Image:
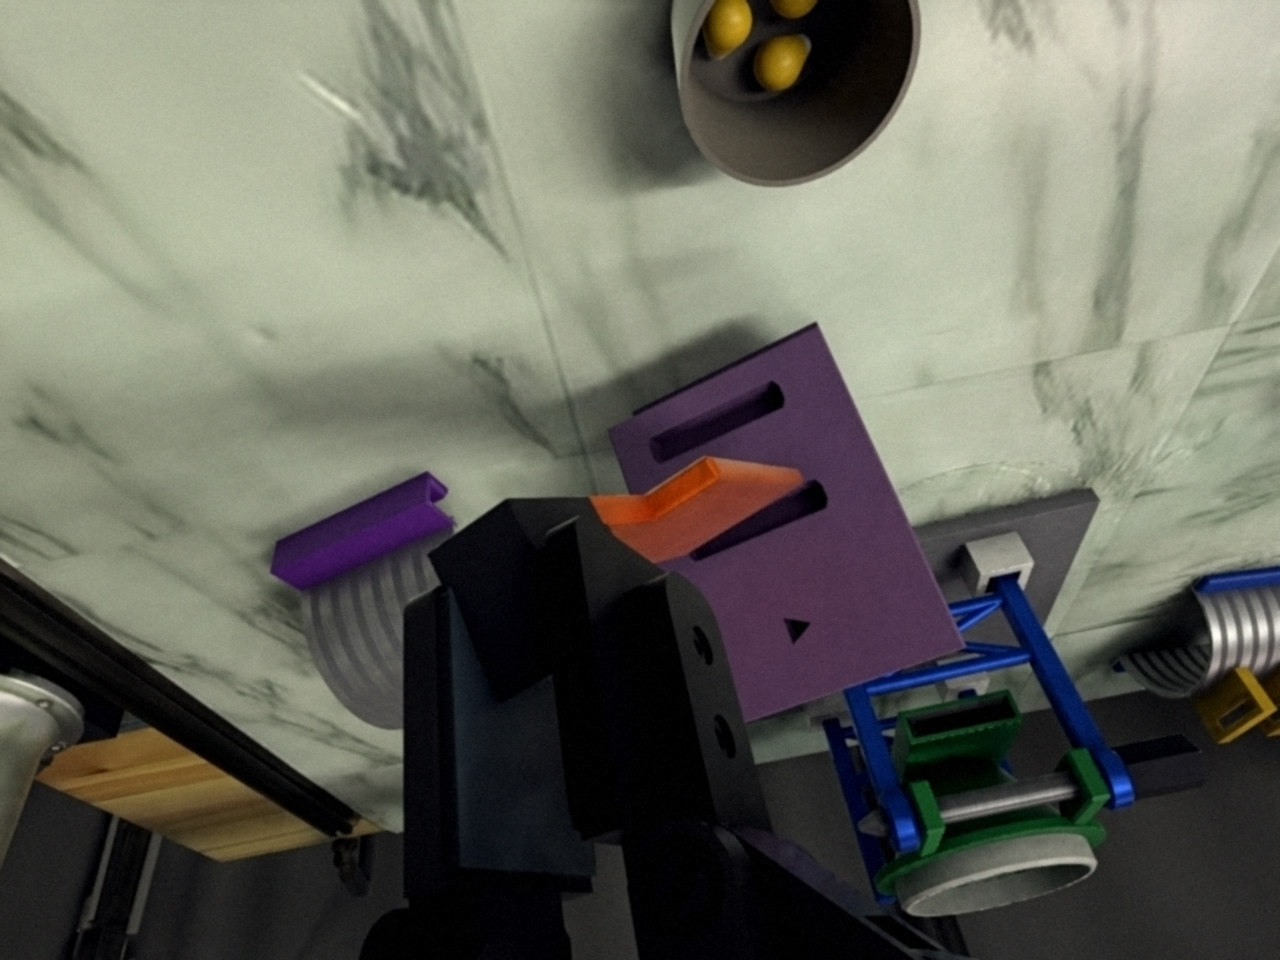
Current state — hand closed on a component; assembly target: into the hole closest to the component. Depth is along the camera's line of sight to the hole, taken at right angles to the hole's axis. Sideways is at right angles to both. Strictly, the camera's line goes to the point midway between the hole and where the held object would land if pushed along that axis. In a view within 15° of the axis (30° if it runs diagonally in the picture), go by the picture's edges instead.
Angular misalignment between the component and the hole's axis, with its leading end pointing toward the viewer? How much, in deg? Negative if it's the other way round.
-5

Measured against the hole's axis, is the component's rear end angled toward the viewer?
yes

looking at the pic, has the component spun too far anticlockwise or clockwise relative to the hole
anticlockwise

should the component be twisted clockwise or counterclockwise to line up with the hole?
clockwise

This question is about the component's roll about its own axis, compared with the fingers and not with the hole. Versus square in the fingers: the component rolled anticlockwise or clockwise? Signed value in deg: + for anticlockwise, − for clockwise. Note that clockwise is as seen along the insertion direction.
7

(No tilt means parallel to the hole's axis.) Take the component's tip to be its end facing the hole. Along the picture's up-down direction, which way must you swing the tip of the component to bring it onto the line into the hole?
Downward

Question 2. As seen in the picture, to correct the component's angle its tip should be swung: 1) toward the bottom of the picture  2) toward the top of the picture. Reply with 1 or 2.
1

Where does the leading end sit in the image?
(737, 512)

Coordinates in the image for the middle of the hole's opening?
(753, 521)

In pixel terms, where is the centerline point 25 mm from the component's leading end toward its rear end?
(717, 515)

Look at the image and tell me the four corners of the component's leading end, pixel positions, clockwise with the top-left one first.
(673, 541), (796, 465), (806, 481), (682, 556)

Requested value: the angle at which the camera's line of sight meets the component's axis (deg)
14

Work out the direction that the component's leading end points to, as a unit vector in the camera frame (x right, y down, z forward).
[0.36, 0.01, 0.93]

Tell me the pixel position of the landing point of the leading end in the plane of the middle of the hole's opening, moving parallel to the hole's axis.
(752, 520)
